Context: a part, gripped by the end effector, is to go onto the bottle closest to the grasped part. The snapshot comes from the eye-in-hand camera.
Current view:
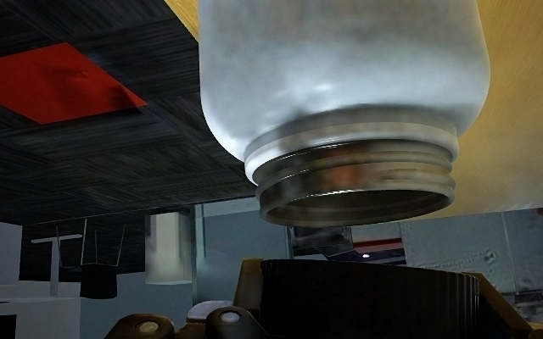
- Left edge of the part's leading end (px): [262, 261]
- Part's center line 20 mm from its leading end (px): [362, 334]
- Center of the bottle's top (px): [354, 211]
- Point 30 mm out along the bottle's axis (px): [366, 315]
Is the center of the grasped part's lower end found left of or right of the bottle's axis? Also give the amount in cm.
Right, 0.1 cm
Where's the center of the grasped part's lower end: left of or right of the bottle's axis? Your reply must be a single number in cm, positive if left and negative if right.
-0.1
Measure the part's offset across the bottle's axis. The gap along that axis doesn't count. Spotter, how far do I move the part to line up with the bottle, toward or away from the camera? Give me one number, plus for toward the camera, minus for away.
+16 mm
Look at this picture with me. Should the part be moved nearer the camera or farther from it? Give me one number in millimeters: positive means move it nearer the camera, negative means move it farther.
+16 mm
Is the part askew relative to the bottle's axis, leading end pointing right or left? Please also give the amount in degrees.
Right, 9 degrees
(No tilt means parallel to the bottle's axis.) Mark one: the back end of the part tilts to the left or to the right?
left
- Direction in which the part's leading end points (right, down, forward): [0.09, -0.97, 0.24]
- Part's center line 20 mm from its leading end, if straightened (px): [372, 334]
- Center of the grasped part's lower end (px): [364, 269]
